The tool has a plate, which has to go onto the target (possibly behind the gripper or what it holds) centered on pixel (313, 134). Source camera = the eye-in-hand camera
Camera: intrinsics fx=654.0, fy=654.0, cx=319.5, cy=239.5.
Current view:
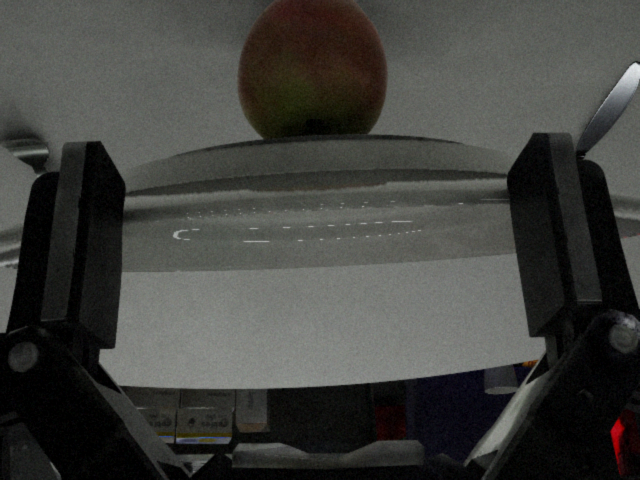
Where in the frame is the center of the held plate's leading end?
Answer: (315, 177)

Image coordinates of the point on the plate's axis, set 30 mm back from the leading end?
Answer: (319, 250)

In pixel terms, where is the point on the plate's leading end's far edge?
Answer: (316, 201)

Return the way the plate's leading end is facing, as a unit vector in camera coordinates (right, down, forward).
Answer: [-0.05, -1.00, 0.09]

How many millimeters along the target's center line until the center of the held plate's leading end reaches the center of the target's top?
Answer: 25.7 mm

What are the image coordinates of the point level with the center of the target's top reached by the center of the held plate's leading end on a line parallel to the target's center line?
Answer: (312, 124)

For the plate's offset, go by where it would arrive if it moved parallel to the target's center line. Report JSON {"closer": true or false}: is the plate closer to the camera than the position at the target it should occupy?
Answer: {"closer": true}

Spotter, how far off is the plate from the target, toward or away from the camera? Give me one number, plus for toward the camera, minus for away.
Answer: +7.4 mm

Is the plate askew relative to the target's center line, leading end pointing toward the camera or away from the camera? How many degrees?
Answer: toward, 20°

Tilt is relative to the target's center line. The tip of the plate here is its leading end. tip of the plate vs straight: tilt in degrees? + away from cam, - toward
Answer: -20°

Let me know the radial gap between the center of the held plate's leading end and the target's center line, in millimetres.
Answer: 7.4 mm
